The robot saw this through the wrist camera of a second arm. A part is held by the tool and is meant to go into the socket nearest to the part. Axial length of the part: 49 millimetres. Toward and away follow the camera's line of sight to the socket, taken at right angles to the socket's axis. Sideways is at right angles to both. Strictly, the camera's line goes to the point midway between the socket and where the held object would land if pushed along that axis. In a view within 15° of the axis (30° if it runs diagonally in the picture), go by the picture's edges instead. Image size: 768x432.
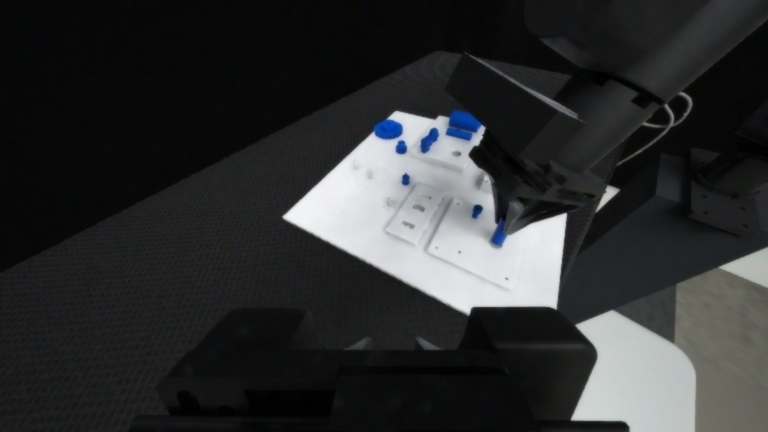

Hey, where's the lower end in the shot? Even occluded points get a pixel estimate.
x=497, y=240

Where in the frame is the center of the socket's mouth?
x=495, y=242

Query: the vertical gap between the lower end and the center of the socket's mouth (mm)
5.0 mm

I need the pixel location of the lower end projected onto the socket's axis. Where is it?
x=497, y=240

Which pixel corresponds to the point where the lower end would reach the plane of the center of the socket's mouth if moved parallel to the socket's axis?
x=495, y=242
